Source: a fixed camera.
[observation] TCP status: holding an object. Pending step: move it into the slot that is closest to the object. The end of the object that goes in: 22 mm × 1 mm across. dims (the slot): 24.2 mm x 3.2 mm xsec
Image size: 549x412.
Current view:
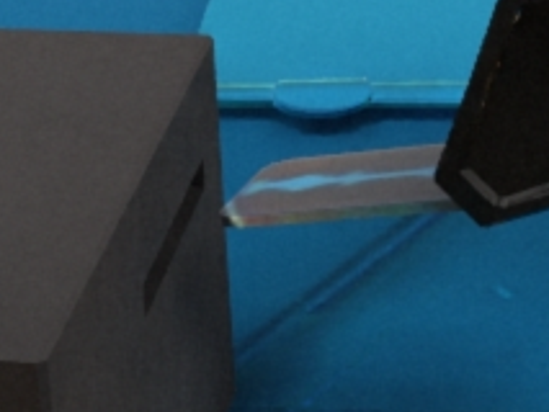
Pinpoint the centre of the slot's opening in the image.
(175, 233)

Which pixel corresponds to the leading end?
(241, 193)

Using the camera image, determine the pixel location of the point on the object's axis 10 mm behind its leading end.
(350, 183)

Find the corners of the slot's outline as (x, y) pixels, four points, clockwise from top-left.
(202, 157), (204, 186), (145, 318), (142, 286)

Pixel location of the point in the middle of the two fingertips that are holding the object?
(475, 169)

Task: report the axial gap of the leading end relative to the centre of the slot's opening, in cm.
0.67

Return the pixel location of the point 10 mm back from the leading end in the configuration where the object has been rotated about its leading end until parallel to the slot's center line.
(353, 199)

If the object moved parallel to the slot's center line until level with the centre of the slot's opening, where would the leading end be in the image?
(167, 189)

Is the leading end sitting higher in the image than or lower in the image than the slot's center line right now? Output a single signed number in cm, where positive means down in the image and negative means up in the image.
-0.39

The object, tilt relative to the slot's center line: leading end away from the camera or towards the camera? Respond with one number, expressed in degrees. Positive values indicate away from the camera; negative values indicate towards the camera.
+6

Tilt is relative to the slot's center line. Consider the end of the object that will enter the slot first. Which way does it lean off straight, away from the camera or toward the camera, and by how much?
Away from the camera, 6°

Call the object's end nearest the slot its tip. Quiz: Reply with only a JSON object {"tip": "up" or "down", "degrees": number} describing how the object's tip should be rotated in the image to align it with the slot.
{"tip": "up", "degrees": 7}

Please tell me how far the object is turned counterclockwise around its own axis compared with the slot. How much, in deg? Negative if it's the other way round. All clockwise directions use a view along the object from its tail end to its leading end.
-14

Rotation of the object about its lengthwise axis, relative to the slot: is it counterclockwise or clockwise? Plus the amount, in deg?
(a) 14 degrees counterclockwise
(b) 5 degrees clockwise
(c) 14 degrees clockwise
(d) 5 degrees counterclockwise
c

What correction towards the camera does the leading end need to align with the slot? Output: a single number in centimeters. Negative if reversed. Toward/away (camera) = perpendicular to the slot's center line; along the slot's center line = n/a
-0.40

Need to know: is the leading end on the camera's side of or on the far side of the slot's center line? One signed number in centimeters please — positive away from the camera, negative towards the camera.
-0.40

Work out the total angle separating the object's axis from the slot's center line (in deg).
10
